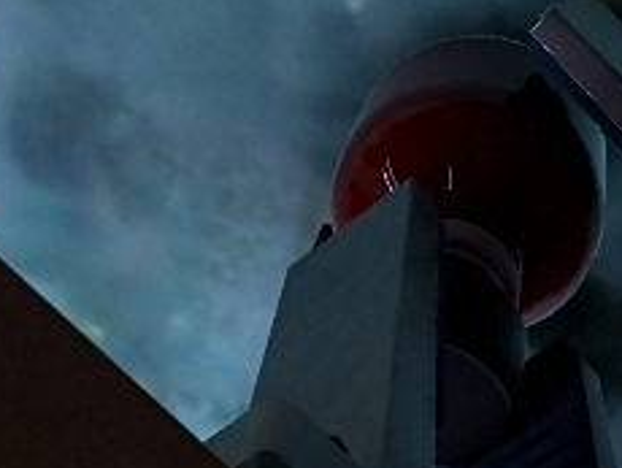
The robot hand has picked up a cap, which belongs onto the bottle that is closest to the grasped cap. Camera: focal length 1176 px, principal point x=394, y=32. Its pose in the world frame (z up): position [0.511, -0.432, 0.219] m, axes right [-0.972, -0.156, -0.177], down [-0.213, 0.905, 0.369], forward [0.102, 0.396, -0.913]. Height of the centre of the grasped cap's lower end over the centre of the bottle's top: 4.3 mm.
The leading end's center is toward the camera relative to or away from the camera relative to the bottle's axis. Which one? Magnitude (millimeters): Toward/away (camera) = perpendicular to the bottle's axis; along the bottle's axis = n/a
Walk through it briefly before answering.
Leading end at x=436, y=331, bottle at x=443, y=302
Gap along the axis ≈ 4.3 mm
Pushed straight on, it lands at x=440, y=313
Its miss has a component of 11.3 px away from the camera
Scale that way ≈ 5.66 px/mm
Offset = 11.3 / 5.66 = 2.0 mm
So: Away, 2.0 mm
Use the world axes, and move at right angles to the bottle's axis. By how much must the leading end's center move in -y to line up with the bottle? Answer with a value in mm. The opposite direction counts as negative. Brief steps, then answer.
Move right ≈ 0.1 mm, along [-1.00, 0.02, 0.00]
Move away from the camera ≈ -2.0 mm, along [0.02, 1.00, 0.00]
y: 0.1 × 0.02 + -2.0 × 1.0 = -2.0 mm
So: +2.0
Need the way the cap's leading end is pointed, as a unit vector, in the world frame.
[0.03, -0.10, -0.99]
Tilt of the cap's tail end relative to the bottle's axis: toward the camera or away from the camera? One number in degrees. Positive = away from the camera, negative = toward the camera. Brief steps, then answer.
Leading end at x=436, y=331
10 mm back along its center line: x=426, y=381
If it were straight, that would be at x=425, y=375
The difference has a component of 6.0 px away from the camera
At about 5.92 px/mm, that's 6.0 / 5.92 = 1.0 mm
Its tail end leans asin(1.0 / 10) = 6° that way, so its leading end points toward the camera
So: +6
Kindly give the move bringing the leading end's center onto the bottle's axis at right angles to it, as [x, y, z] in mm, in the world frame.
[-0.1, -2.0, 0.0]
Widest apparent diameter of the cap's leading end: 181 px
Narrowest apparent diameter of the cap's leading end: 136 px
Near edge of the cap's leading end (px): x=452, y=262
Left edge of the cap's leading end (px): x=348, y=310
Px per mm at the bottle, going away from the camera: 5.7
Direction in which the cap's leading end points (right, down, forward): [0.16, -0.46, 0.87]
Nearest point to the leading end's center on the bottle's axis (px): x=439, y=320
